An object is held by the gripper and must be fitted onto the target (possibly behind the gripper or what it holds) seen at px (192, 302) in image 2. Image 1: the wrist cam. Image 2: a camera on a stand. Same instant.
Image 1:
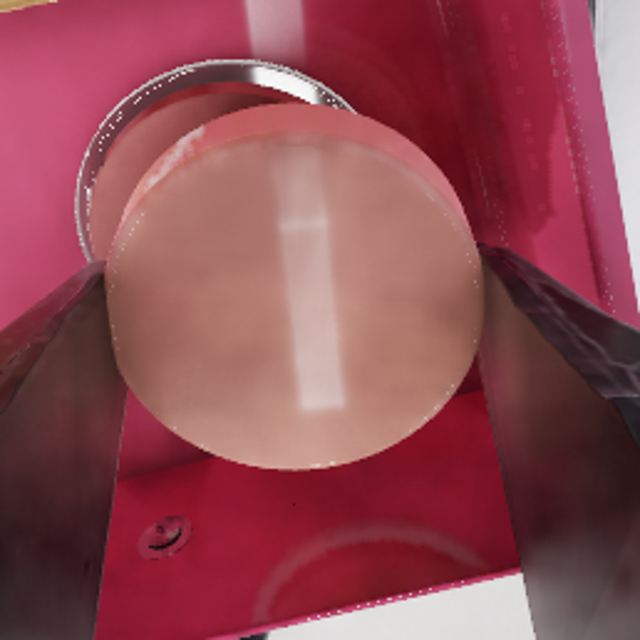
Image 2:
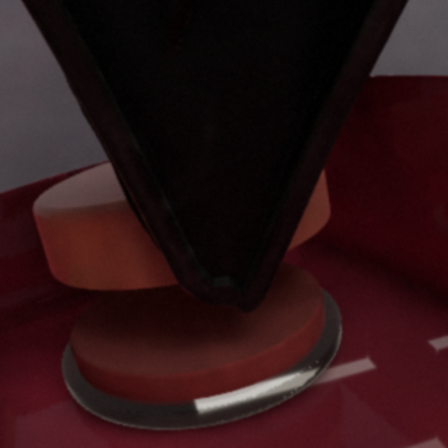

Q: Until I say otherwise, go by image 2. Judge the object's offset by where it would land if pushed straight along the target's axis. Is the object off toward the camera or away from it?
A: away

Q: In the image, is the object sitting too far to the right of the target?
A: Yes

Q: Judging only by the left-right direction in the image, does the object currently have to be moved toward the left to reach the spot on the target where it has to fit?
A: Yes
